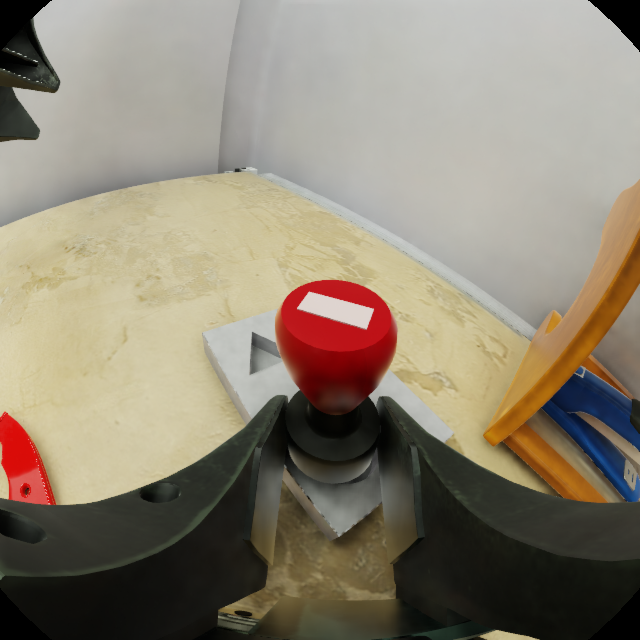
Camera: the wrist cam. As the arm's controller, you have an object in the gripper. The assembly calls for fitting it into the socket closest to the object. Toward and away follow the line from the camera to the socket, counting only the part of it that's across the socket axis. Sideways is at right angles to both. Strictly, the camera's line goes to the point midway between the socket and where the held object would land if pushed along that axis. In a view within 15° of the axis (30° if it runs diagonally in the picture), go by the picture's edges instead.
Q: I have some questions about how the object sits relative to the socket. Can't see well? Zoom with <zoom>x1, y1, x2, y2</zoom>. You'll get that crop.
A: <zoom>170, 250, 460, 540</zoom>
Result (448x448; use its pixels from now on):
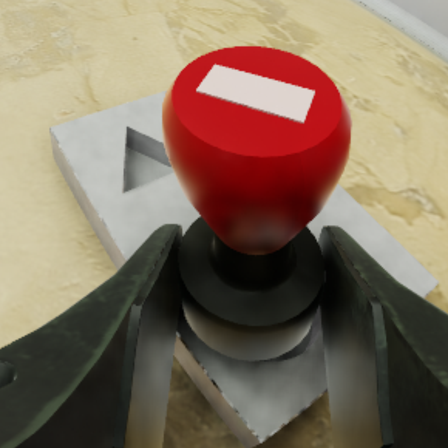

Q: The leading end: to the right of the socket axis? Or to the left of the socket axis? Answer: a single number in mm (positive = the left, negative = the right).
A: +3.6

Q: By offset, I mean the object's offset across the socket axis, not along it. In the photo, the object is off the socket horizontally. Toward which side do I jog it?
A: The right side

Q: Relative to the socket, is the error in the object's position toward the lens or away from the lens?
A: Toward the lens

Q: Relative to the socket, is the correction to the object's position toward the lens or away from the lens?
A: Away from the lens

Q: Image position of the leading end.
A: [247, 299]

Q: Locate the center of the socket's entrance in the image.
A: [262, 299]

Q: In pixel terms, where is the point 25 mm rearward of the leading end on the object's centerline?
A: [247, 252]

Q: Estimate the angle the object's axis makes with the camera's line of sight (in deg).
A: 27

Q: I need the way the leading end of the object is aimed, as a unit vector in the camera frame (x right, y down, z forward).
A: [0.03, 0.78, 0.62]

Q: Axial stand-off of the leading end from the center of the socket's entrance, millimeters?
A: 4.9 mm

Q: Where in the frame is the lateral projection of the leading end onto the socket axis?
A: [266, 291]

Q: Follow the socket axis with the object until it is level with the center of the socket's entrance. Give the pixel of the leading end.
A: [244, 306]
